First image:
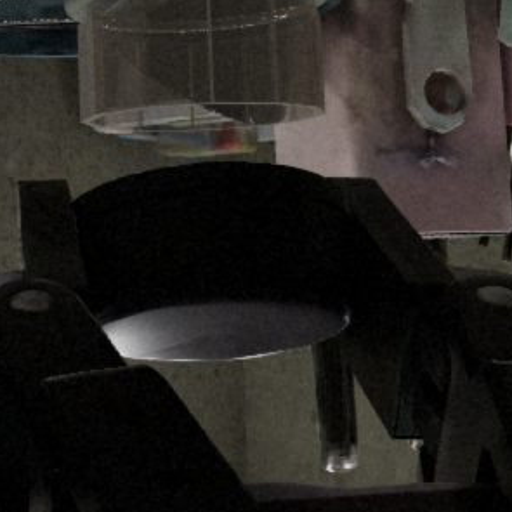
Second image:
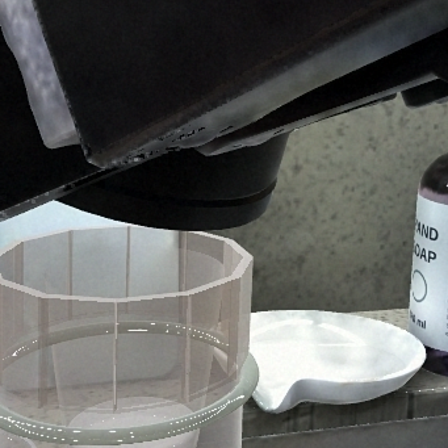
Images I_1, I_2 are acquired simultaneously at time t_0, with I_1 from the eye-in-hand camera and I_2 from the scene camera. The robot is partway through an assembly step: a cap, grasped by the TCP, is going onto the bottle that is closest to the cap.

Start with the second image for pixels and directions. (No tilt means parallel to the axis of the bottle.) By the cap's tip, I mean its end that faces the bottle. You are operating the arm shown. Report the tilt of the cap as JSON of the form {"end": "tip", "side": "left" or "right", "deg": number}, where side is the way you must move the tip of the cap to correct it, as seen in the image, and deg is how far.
{"end": "tip", "side": "right", "deg": 15}
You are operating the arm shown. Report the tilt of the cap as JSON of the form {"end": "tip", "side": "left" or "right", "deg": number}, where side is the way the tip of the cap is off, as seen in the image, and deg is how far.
{"end": "tip", "side": "left", "deg": 15}
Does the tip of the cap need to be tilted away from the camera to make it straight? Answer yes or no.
no
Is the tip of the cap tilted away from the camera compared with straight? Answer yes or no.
yes
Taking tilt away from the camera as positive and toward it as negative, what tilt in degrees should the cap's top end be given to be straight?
+11°
